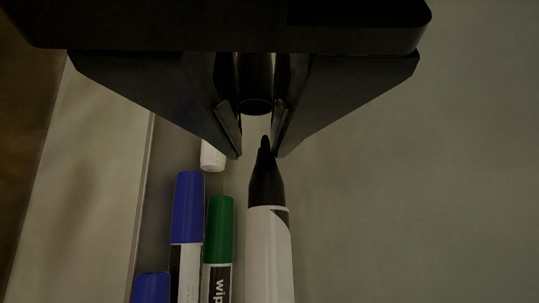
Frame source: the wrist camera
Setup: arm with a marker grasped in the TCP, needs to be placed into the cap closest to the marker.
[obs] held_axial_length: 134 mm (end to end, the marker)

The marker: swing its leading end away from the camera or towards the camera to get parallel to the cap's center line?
towards
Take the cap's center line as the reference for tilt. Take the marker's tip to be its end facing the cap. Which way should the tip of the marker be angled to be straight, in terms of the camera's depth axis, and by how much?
Toward the camera, 6.8°
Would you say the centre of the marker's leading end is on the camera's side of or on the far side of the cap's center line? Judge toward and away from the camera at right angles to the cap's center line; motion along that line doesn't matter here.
far side
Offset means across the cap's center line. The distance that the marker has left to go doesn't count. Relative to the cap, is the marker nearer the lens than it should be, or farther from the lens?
Farther
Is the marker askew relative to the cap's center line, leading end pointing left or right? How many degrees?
0.5 degrees left
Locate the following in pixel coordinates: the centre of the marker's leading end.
[265, 134]
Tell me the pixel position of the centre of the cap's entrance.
[255, 107]
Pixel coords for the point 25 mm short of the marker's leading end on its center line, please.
[266, 187]
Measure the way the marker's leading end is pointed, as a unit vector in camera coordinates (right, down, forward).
[-0.03, -0.91, 0.42]
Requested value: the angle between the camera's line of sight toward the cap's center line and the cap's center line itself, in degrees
62.8
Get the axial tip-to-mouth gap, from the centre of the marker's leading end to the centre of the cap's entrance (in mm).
11.9
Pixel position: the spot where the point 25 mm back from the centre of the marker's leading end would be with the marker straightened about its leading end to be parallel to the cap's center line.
[266, 189]
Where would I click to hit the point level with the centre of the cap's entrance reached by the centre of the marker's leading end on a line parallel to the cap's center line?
[264, 110]
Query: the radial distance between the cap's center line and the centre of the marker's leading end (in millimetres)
5.2
